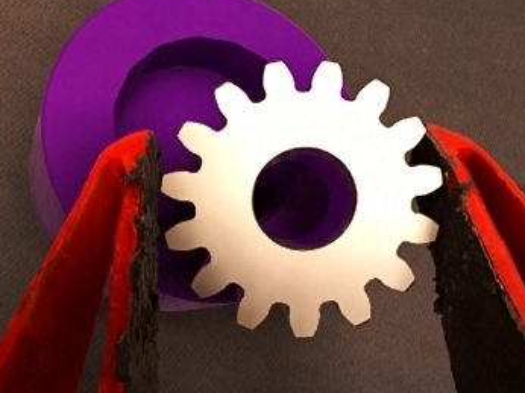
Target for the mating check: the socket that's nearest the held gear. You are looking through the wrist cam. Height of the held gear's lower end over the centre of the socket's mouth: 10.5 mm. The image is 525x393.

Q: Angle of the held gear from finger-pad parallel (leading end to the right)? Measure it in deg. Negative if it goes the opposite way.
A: -1
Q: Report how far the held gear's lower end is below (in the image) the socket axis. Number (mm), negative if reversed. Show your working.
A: Leading end at (289, 200), socket at (216, 129)
Gap along the axis ≈ 10.5 mm
Pushed straight in, it lands at (266, 212)
Its miss has a component of 78.8 px toward the bottom of the picture
Scale that way ≈ 4.67 px/mm
Offset = 78.8 / 4.67 = 16.9 mm
=> +16.9
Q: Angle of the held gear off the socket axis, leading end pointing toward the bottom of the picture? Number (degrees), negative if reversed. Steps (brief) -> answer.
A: Leading end at (289, 200)
20 mm back along its center line: (300, 199)
If it were straight, that would be at (344, 171)
The difference has a component of 26.7 px toward the bottom of the picture
At about 6.1 px/mm, that's 26.7 / 6.1 = 4.4 mm
Its back end leans asin(4.4 / 20) = 13° that way, so its leading end points toward the top of the picture
=> -13
